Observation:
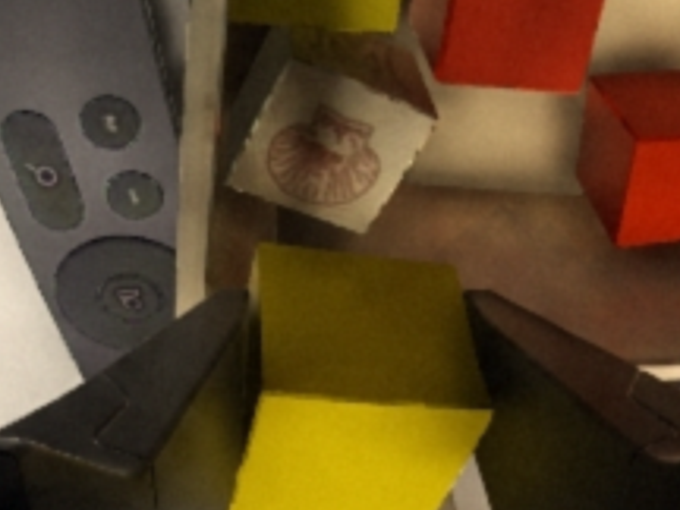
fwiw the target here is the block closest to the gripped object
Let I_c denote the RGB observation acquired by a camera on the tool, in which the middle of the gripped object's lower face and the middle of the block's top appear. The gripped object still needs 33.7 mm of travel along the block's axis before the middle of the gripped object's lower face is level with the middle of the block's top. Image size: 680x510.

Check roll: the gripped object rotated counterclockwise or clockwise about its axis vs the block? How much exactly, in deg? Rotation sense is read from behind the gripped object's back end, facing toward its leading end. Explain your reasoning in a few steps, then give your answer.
Across its leading end, its midline runs from [241, 313] to [426, 332]
Matched to the block, that would run from [248, 297] to [417, 347]
So it's rolled about 14° counterclockwise
Answer: Counterclockwise, 14°
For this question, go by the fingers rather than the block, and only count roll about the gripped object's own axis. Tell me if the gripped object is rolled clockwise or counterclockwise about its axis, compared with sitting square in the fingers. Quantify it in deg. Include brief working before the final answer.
Across its leading end, its midline runs from [241, 313] to [426, 332]
Square in the fingers, that would run from [240, 326] to [430, 320]
So it's rolled about 11° clockwise
Answer: Clockwise, 11°
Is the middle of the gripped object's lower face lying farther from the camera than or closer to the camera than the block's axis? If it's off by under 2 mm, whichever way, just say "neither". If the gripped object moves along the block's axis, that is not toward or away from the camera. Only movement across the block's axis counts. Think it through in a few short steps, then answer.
Leading end at [336, 324], block at [330, 153]
Gap along the axis ≈ 33.7 mm
Pushed straight on, it lands at [322, 195]
Its miss has a component of 40.7 px farther from the camera
Scale that way ≈ 4.55 px/mm
Offset = 40.7 / 4.55 = 8.9 mm
Answer: Farther
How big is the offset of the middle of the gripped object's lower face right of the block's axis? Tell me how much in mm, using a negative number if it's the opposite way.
-2.4
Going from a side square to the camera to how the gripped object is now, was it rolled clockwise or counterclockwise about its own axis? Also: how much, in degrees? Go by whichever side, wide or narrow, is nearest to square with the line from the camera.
Clockwise, 18°
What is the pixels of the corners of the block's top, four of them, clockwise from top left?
[291, 54], [442, 118], [364, 237], [222, 186]
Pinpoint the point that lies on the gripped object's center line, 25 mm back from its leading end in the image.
[353, 458]
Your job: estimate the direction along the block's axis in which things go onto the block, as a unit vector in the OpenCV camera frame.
[-0.06, -0.51, 0.86]
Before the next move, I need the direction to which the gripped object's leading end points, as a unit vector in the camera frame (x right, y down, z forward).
[-0.07, -0.52, 0.85]
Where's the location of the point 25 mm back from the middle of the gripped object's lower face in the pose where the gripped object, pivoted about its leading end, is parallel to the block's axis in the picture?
[351, 457]
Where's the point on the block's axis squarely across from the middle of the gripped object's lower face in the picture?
[347, 278]
